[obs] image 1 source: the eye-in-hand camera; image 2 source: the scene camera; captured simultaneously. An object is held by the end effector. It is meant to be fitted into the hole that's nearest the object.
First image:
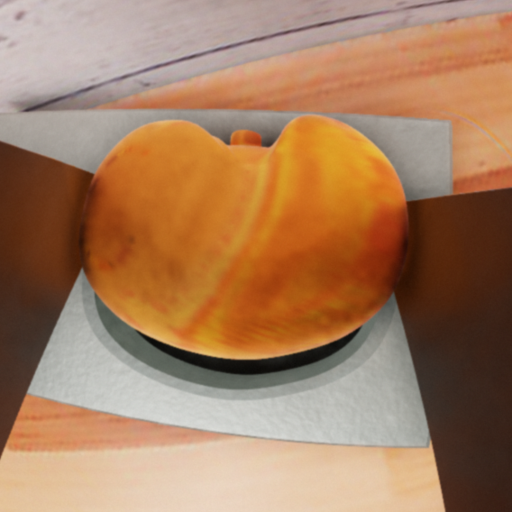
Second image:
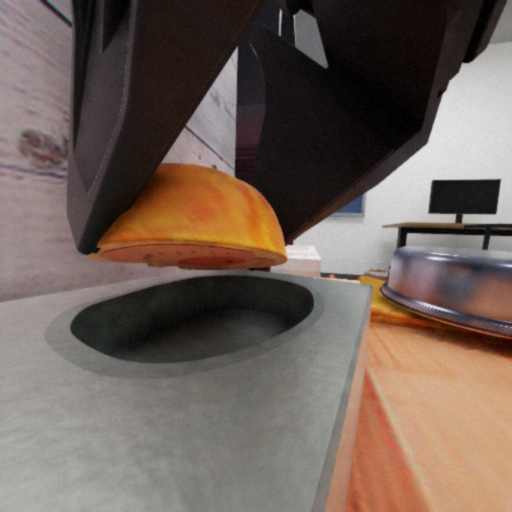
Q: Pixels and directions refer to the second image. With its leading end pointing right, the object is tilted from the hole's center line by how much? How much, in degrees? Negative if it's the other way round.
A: +1
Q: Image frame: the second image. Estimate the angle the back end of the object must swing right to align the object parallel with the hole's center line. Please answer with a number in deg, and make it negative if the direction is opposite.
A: +1
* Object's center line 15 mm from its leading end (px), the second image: (207, 216)
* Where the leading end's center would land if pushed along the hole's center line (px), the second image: (206, 290)
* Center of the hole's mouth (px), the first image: (231, 278)
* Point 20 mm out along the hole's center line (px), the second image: (221, 226)
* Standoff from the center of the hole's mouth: 0.87 cm
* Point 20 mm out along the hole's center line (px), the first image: (213, 281)
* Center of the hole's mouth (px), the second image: (220, 296)
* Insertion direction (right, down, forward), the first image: [0.18, 0.12, 0.98]
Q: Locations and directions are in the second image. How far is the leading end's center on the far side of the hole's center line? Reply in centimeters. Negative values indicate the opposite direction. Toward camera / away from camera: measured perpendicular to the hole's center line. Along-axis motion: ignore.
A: +0.77
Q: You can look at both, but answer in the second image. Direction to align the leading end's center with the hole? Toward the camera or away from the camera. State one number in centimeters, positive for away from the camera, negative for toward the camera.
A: -0.77
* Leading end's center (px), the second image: (207, 262)
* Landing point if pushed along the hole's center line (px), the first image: (249, 243)
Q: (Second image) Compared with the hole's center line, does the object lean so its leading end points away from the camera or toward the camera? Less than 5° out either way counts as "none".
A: Toward
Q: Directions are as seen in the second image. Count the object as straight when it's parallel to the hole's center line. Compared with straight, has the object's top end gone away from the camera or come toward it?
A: Away
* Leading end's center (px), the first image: (243, 242)
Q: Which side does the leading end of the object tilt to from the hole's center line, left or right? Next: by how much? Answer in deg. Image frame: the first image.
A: Left, 11°
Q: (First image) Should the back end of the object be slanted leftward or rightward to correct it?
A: It should be slanted leftward.
